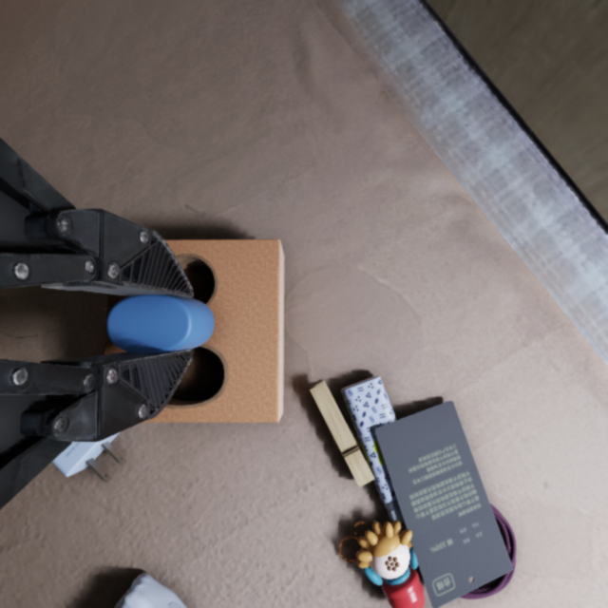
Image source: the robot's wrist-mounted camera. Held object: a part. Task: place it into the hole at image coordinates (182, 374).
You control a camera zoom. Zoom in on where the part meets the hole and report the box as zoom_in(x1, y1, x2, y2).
zoom_in(0, 240, 260, 500)
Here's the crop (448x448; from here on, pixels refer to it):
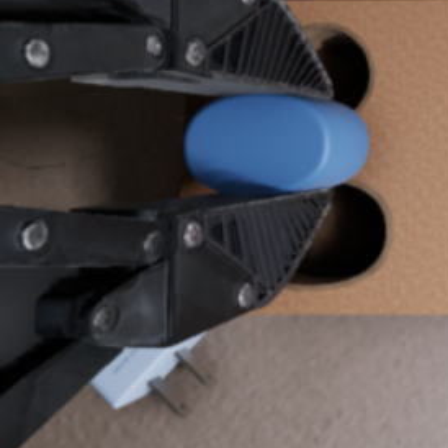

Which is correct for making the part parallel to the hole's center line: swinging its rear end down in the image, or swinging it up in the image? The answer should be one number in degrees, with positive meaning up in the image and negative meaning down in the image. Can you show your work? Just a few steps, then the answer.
Leading end at (302, 143)
30 mm back along its center line: (260, 144)
If it were straight, that would be at (263, 133)
The difference has a component of 10.6 px down in the image
At about 3.83 px/mm, that's 10.6 / 3.83 = 2.8 mm
Its rear end leans asin(2.8 / 30) = 5° that way, so its leading end points up in the image
So: 5

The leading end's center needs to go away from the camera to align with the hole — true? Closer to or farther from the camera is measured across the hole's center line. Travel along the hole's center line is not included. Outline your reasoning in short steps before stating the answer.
Leading end at (302, 143), hole at (313, 232)
Gap along the axis ≈ 4.8 mm
Pushed straight in, it lands at (307, 145)
Its miss has a component of 16.1 px away from the camera
Scale that way ≈ 3.18 px/mm
Offset = 16.1 / 3.18 = 5.1 mm
So: No

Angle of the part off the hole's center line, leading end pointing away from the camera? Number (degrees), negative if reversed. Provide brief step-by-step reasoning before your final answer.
If it were straight, the part would be seen about 20° from end-on
It's seen about 20° from end-on
Its rear end leans 20 - 20 = 0°
So: 0

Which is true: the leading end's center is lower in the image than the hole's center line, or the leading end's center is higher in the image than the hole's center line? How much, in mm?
Higher, 26.6 mm

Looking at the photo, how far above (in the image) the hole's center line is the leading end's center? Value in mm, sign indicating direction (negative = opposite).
26.6
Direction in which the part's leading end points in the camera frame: [0.04, 0.05, 1.00]
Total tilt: 5 deg
